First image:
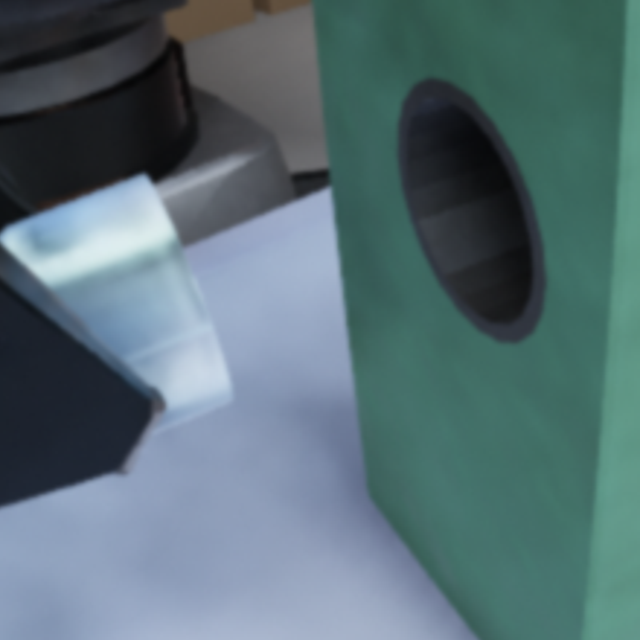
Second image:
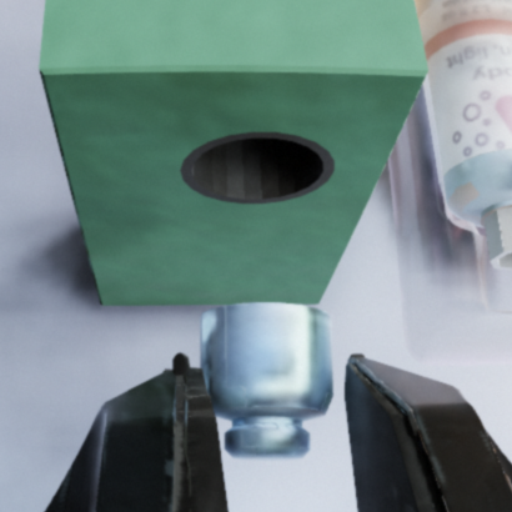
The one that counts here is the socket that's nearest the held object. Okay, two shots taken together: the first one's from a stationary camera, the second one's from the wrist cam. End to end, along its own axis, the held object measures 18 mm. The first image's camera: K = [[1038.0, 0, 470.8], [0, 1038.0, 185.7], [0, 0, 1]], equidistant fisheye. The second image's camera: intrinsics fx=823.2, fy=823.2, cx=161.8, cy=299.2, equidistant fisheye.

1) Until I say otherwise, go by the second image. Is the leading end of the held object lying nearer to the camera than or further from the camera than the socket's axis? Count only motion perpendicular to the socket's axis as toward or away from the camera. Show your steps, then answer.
The second image: leading end at (265,317), socket at (257,170)
The first image: leading end at (187,286), socket at (464,212)
Let g be the gap along the axis, d the offset away from the second image's camera, and s the offset to the right in the second image
s ≈ 0.0 mm
In the second image it looks 19.2 mm out along the axis: 0.88 g + 0.47 d = 19.2
In the first image it looks -1.6 mm across the axis (down is positive): 0.87 d + 0.5 s = -1.6
Solving: g = 22.8 mm, d = -1.8 mm
So: Nearer
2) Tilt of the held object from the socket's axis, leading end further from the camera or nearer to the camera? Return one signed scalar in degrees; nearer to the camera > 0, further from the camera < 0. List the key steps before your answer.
If it were straight, the held object would be seen about 72° from end-on
It's seen about 76° from end-on
Its rear end leans 76 - 72 = 4° further from the camera, so its leading end points nearer to the camera
So: 4
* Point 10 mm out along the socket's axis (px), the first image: (351,252)
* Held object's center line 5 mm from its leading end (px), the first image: (122,312)
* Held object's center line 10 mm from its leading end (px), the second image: (266,392)
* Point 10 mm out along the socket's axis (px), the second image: (261,234)
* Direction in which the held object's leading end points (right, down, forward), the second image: [0.01, -0.96, 0.27]
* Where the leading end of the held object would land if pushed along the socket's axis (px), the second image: (257,164)
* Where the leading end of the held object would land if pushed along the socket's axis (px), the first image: (462,192)
